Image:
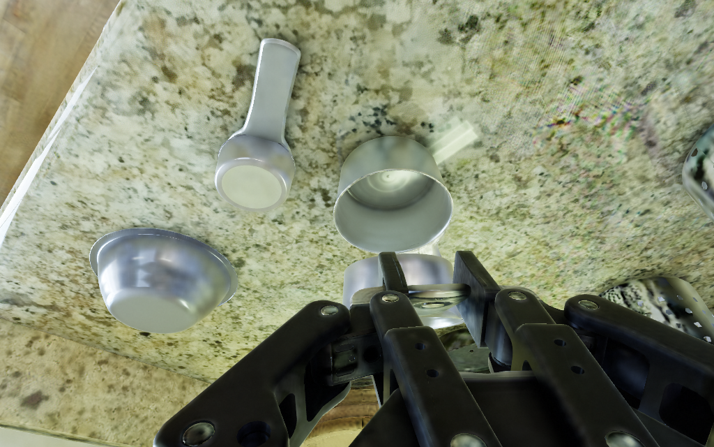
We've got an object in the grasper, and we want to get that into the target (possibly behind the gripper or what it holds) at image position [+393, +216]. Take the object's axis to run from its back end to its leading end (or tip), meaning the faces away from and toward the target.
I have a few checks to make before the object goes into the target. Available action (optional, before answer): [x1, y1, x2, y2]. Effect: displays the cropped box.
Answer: [200, 110, 500, 410]
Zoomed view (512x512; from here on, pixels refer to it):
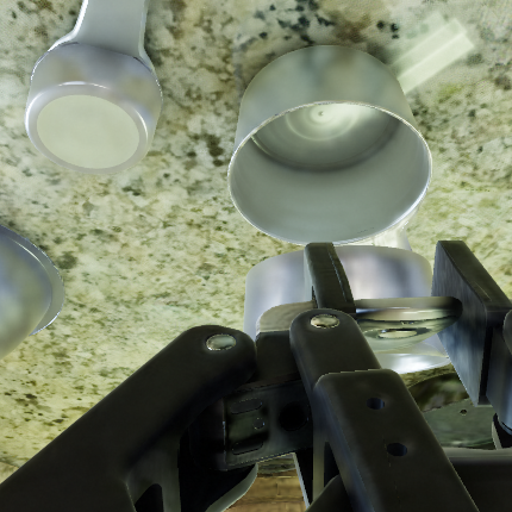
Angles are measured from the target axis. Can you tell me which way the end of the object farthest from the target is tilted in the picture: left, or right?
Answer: Left
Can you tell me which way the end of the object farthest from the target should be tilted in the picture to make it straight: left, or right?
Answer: Right
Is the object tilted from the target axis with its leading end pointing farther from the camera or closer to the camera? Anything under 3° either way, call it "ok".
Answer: closer
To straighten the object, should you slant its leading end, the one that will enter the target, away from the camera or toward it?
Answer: away
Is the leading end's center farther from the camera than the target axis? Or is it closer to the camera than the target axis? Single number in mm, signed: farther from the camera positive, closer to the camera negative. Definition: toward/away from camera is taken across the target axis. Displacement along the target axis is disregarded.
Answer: -9.0
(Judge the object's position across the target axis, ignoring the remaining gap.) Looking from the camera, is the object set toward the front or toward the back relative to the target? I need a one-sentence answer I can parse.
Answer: It is set toward the front.
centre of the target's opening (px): (329, 181)
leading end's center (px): (337, 269)
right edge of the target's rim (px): (430, 170)
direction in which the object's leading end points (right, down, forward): [-0.04, -0.93, 0.35]
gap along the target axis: 53.0 mm
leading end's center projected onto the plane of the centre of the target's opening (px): (325, 167)
